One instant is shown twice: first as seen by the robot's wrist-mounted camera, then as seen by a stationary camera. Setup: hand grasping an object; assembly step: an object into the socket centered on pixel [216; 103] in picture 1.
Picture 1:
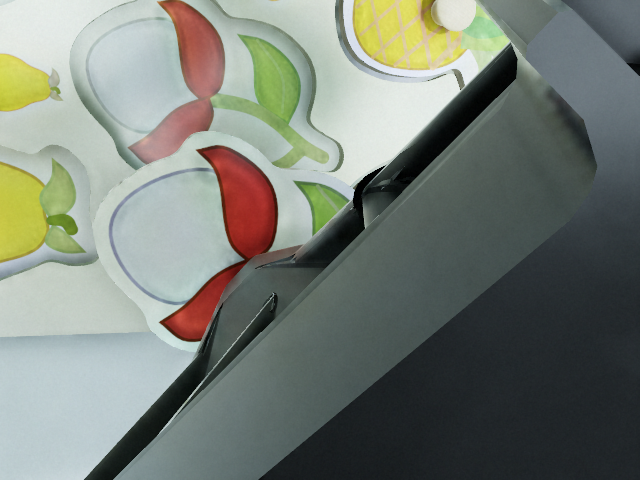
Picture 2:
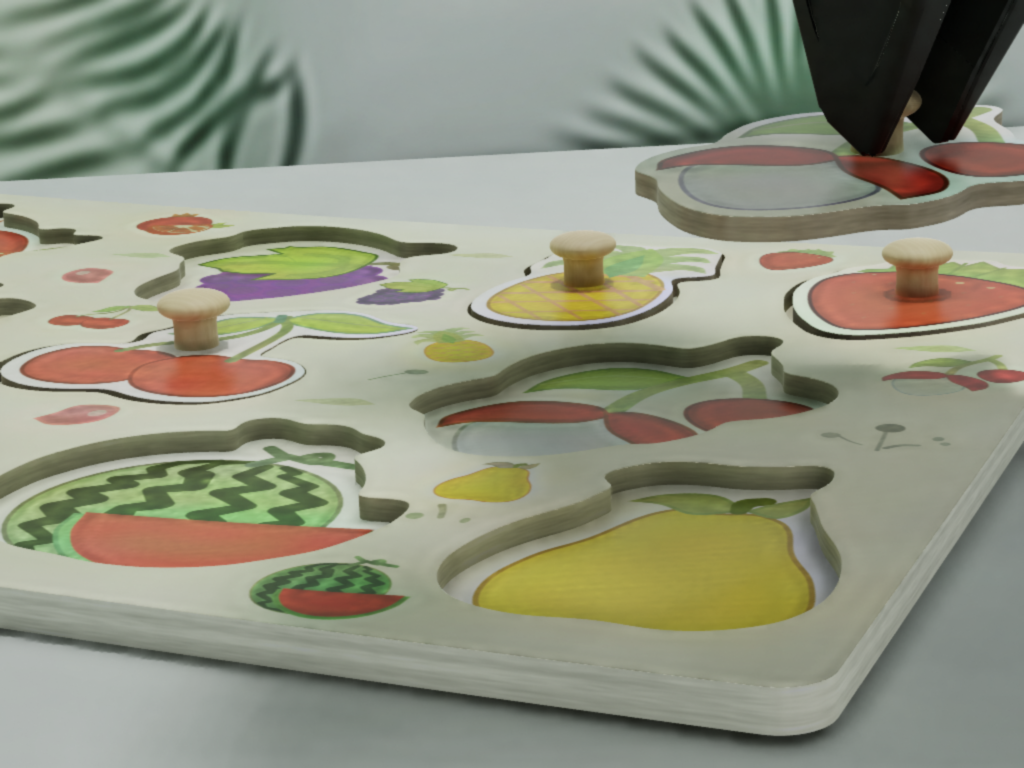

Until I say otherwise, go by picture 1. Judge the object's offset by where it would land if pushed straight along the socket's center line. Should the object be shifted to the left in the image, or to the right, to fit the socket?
It should be shifted to the left.

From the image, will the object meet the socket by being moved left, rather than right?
Yes

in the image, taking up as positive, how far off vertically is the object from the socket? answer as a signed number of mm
-37.7 mm

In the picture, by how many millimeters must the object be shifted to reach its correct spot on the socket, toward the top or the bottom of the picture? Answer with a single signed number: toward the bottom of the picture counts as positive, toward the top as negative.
-37.7 mm

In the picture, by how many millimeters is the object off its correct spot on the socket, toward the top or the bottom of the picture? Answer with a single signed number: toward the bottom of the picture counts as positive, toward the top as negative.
+37.7 mm

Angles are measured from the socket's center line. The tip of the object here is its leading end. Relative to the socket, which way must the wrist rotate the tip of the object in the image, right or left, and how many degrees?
Left, 5 degrees

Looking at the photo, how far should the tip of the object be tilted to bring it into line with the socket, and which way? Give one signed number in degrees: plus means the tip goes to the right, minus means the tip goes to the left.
-5°

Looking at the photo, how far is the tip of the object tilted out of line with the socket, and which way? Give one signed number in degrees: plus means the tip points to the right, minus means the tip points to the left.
5°
